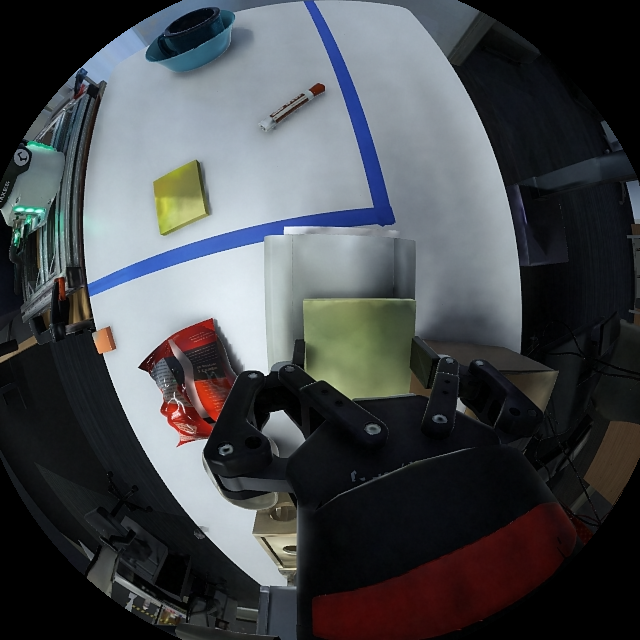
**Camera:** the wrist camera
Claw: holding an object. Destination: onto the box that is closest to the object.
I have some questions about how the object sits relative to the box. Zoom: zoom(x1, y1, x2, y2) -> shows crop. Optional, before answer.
zoom(140, 80, 520, 460)
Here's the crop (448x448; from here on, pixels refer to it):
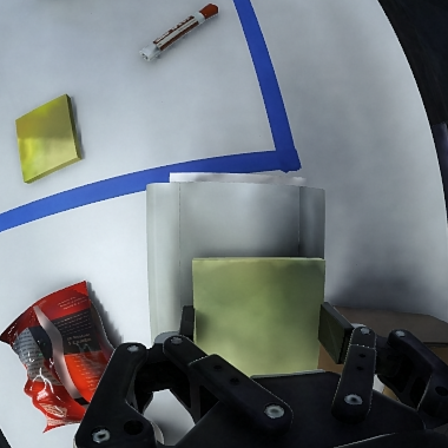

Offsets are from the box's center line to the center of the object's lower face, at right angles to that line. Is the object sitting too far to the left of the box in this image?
No

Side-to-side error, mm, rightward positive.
11.6 mm

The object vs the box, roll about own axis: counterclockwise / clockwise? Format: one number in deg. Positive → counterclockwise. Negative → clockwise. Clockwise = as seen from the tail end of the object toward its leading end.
+1

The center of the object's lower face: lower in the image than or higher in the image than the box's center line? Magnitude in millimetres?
28.4 mm lower
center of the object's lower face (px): (258, 320)
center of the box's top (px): (239, 272)
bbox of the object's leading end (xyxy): [193, 257, 321, 377]
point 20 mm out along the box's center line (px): (244, 277)

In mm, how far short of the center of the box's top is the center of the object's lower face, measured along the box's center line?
Unclear when looking along the axis: about 1 to 19 mm. A look from the side would settle it.
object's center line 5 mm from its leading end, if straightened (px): (260, 322)
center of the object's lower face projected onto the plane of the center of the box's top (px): (257, 318)
